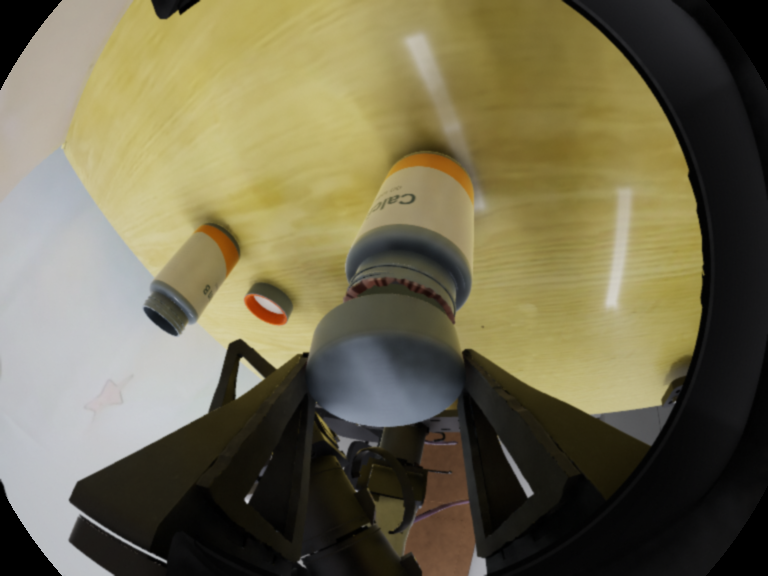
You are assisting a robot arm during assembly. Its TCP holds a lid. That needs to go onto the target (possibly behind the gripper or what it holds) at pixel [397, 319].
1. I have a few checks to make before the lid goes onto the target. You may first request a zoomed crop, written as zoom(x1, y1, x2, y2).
zoom(240, 220, 500, 480)
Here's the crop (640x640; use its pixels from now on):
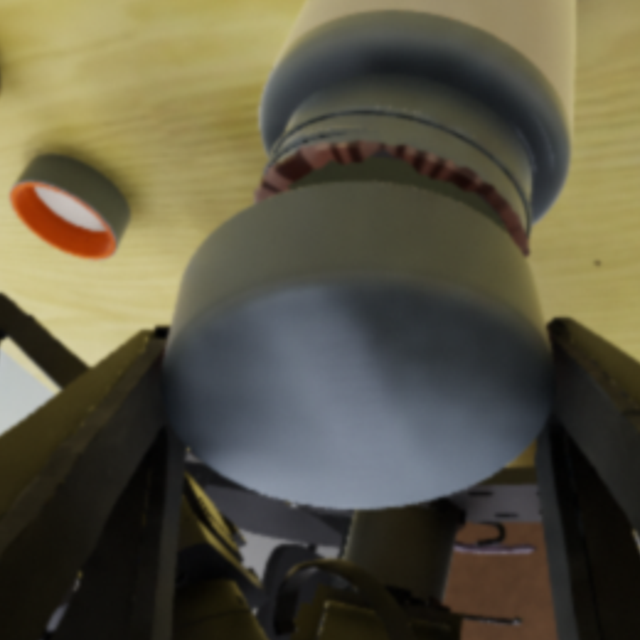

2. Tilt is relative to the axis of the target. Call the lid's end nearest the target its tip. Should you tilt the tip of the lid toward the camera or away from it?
toward

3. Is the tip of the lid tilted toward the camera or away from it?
away

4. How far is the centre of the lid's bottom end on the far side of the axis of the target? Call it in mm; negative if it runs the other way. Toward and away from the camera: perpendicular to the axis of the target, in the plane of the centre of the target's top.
5.0

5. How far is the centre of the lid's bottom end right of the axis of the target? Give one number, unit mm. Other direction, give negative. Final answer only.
-1.1

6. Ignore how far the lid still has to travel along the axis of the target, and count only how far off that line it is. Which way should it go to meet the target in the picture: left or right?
Right

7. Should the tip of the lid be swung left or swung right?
It should be swung right.

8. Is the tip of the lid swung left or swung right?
It's swung left.

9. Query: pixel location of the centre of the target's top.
(387, 244)

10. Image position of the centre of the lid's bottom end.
(357, 325)

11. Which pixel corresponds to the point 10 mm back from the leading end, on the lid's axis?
(358, 381)

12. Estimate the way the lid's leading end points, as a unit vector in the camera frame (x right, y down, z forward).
[0.00, -0.58, 0.82]

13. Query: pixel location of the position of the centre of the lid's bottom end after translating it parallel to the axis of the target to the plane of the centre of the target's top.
(375, 261)

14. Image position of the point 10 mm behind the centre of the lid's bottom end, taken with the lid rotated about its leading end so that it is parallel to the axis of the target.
(340, 388)
